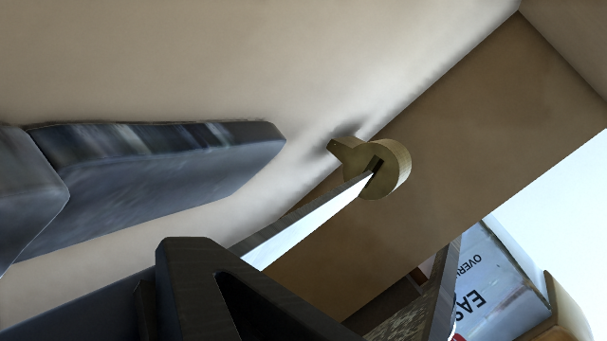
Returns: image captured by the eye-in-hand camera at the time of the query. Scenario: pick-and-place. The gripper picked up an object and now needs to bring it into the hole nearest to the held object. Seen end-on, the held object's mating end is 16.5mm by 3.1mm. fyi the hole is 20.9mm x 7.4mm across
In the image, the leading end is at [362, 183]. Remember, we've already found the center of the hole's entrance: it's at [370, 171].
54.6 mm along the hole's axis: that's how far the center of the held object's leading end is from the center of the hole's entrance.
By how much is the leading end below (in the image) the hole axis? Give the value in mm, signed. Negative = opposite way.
0

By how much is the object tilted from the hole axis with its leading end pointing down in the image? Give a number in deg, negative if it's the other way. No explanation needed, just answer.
-1

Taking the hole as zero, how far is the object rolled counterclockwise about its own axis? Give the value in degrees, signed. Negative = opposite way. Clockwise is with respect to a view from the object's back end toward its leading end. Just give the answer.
-2

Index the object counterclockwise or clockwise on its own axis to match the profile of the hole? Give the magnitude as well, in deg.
counterclockwise, 2°

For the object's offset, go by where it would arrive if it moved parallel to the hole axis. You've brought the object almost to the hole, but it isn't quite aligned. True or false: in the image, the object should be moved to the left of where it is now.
True

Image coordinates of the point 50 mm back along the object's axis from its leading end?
[337, 200]

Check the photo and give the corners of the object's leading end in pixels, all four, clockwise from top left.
[369, 169], [373, 172], [356, 196], [352, 193]

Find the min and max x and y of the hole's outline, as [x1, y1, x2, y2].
[356, 154, 384, 188]

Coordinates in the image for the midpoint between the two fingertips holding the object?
[144, 312]

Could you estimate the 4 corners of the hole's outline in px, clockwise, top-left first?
[374, 154], [384, 160], [366, 188], [356, 182]

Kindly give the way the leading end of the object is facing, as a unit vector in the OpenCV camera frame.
[0.33, -0.12, 0.94]

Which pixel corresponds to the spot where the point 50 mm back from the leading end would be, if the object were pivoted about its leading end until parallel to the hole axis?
[336, 198]

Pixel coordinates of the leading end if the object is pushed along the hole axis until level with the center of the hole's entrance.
[382, 172]
